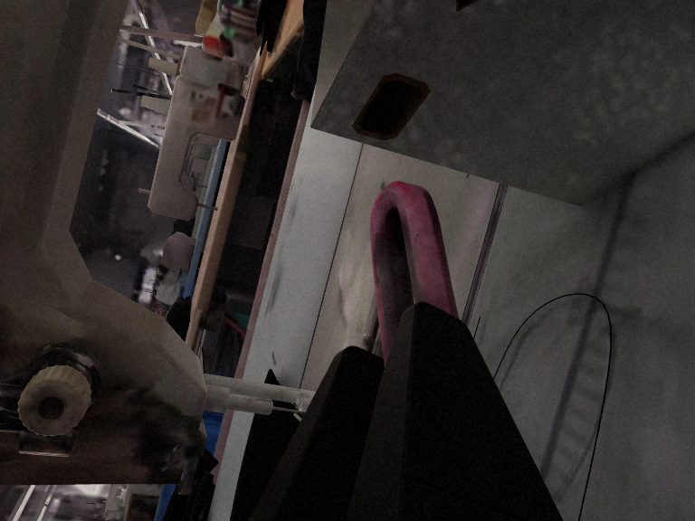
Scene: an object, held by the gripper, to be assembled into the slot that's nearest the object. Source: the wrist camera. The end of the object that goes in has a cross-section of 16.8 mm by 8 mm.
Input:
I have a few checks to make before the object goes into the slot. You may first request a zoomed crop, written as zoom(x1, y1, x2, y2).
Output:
zoom(180, 10, 510, 340)
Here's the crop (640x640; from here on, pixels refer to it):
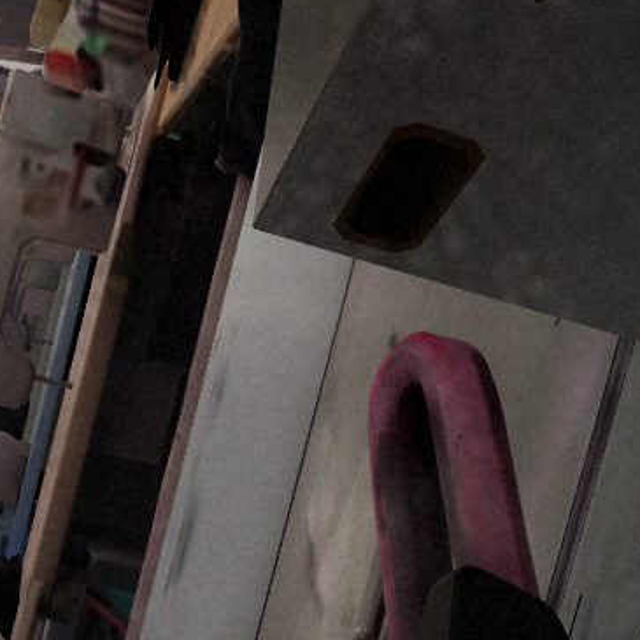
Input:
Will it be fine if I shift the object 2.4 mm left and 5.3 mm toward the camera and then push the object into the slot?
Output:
No. Swing the object's rear end 11 degrees left, pivoting on its leading end. Twist it 10 degrees counterclockwise, as seen from its rear end. Then make that move, and slide it straight in.
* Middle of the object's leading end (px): (418, 345)
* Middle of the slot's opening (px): (406, 193)
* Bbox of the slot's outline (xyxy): [345, 137, 469, 242]
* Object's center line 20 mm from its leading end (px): (447, 513)
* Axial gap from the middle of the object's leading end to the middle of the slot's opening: 16.0 mm
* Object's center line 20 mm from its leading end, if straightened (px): (409, 514)
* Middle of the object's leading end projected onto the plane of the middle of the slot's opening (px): (425, 225)
